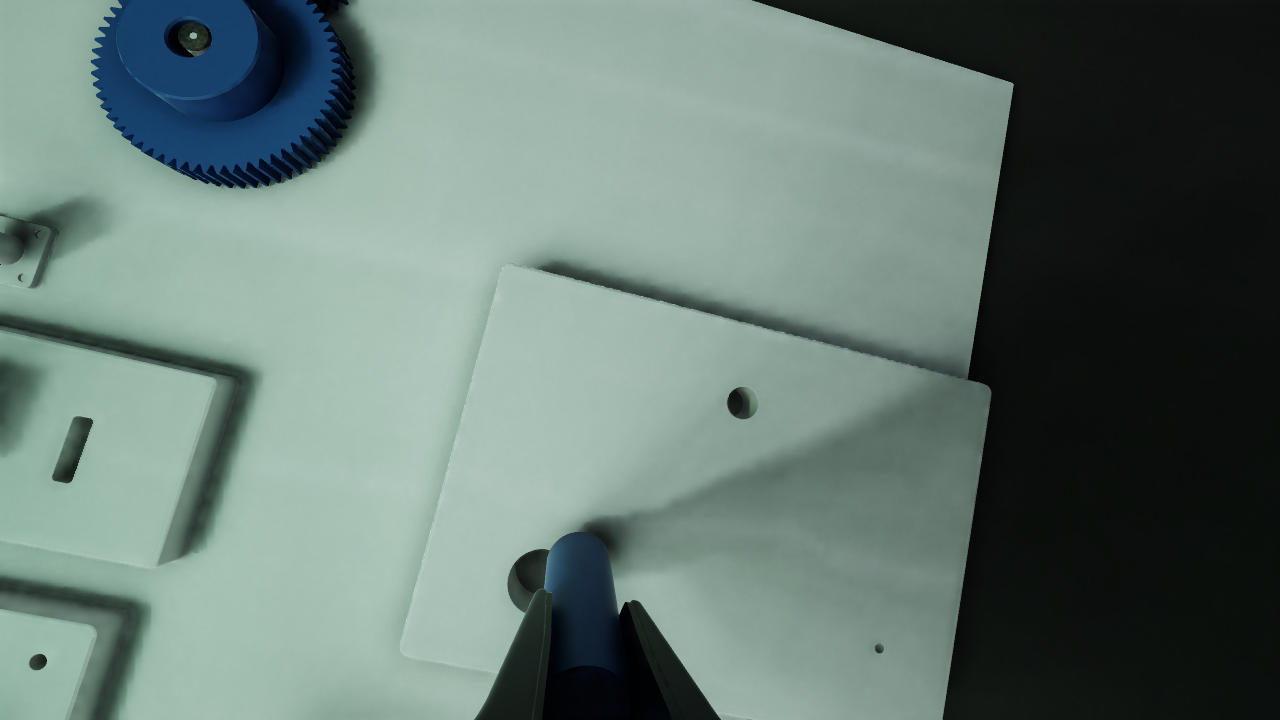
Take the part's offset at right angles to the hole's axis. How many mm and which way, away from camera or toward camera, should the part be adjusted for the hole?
8.1 mm away from the camera.

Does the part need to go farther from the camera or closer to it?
Farther from the camera, by 8.1 mm.

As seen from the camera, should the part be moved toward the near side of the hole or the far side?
far

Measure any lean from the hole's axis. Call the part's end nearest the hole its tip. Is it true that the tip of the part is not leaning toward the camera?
No

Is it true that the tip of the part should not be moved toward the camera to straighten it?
Yes

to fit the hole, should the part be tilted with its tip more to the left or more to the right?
right

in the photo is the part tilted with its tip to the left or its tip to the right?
left

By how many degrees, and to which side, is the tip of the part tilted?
3° to the left

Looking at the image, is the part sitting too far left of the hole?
No
